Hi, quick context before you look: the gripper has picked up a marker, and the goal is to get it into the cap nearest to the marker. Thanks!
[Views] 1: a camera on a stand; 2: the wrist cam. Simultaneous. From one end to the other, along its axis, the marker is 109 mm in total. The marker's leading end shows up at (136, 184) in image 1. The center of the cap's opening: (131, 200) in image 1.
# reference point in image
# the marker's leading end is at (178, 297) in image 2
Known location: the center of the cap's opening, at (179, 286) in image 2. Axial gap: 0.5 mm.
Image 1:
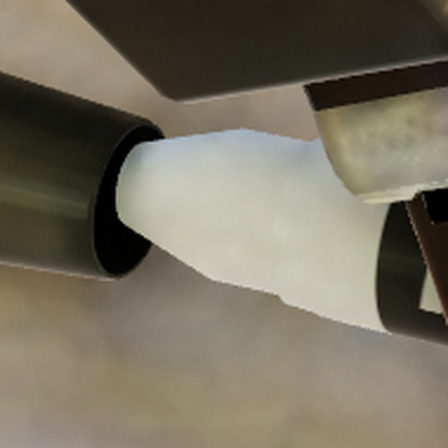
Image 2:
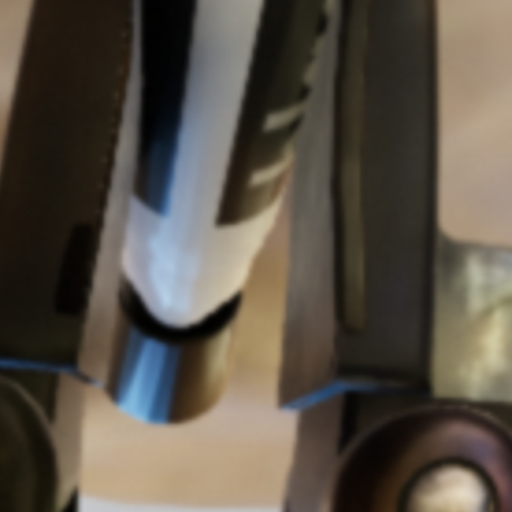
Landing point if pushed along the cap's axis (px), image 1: (131, 182)
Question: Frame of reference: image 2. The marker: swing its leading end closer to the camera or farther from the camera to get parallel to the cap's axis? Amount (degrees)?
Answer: Closer, 1 deg
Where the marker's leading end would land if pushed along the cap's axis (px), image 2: (177, 299)
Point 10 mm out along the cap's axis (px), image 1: (224, 222)
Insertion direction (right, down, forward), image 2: [-0.08, 0.70, 0.71]
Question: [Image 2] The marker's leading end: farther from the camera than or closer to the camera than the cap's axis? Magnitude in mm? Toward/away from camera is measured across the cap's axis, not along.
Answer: Closer, 2 mm
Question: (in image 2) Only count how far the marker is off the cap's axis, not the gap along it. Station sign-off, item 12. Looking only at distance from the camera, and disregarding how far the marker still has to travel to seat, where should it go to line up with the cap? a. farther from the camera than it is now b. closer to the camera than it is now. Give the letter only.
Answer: a
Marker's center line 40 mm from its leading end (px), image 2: (218, 74)
